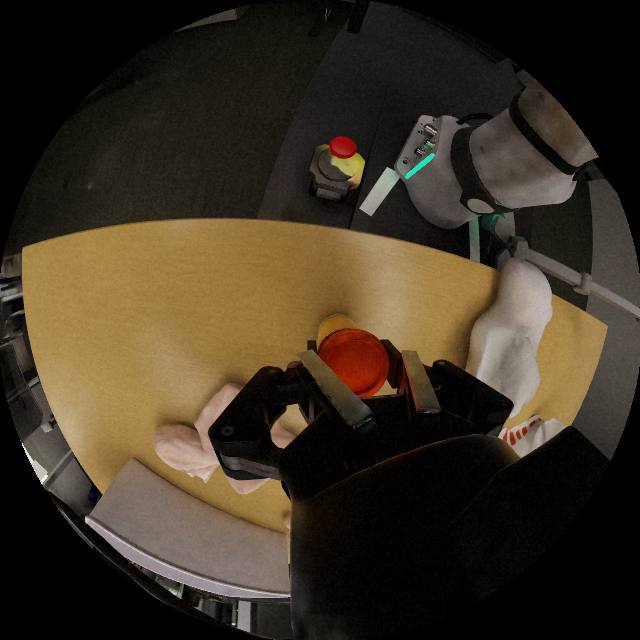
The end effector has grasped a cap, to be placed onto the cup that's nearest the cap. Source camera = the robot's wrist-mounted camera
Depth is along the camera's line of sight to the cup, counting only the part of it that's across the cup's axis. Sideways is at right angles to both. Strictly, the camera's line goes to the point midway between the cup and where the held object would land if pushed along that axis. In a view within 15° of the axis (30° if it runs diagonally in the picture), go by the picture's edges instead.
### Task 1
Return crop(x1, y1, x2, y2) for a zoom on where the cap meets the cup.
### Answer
crop(270, 270, 410, 410)
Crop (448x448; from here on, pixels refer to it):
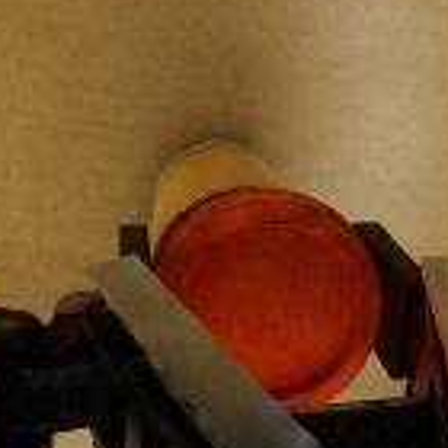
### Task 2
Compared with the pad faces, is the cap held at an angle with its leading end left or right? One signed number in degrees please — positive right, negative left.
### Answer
-2
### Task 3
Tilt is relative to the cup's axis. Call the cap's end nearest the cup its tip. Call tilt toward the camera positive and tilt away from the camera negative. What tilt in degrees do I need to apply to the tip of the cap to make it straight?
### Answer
+9°
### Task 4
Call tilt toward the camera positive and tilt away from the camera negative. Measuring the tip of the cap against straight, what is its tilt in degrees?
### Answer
-9°
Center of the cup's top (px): (245, 273)
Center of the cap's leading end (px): (263, 305)
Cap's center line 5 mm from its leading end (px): (269, 312)
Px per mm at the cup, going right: 4.1
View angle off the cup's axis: 27 degrees
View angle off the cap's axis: 21 degrees
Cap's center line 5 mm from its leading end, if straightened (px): (269, 315)
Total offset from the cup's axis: 0 mm
